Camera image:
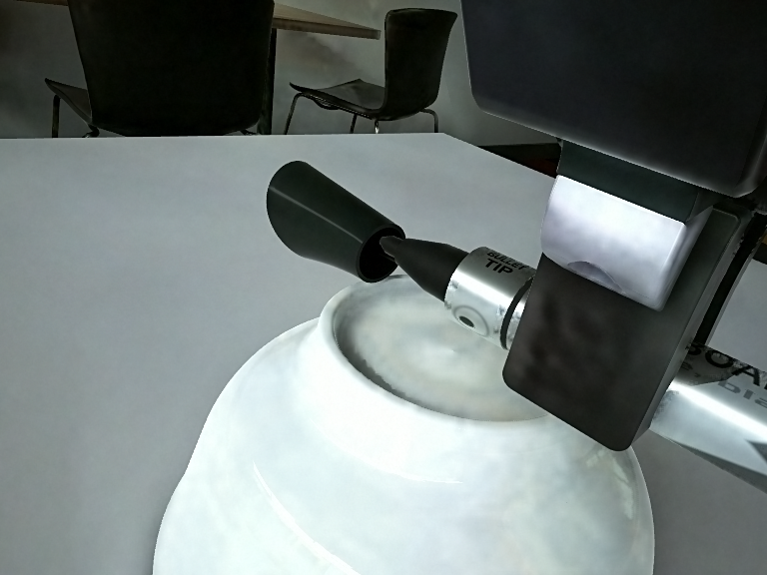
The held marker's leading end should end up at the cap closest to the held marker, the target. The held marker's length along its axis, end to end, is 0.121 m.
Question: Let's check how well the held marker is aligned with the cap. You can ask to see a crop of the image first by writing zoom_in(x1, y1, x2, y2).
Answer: zoom_in(290, 120, 530, 360)
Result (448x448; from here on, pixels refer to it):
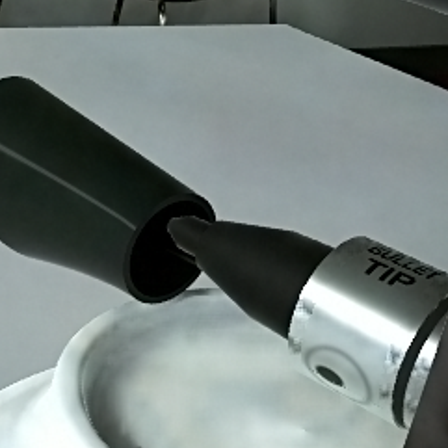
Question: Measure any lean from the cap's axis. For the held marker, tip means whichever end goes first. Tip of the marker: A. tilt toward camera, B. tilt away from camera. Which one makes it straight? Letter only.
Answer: B
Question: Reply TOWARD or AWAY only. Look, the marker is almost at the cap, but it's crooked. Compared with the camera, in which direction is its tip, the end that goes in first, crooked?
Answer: TOWARD
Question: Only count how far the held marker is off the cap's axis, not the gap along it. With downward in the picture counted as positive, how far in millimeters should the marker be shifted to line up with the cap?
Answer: +2.5 mm
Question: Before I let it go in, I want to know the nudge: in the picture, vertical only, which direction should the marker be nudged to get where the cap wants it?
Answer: Down
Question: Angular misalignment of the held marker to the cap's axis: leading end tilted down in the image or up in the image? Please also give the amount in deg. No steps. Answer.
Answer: 4.8 degrees down
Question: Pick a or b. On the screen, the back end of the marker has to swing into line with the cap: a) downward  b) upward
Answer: a
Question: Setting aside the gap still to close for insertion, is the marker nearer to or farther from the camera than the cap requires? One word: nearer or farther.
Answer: nearer
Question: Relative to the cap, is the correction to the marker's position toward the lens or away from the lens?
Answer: Away from the lens
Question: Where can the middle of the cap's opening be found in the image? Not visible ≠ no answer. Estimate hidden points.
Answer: [171, 249]
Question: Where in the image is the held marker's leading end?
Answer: [170, 223]
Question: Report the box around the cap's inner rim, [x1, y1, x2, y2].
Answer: [129, 200, 211, 296]
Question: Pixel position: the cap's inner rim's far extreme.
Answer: [199, 267]
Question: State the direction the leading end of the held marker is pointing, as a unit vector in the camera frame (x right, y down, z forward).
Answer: [-0.72, -0.40, 0.57]
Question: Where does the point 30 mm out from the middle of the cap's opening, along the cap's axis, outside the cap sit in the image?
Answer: [345, 364]
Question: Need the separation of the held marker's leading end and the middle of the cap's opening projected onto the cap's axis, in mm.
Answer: 7.0
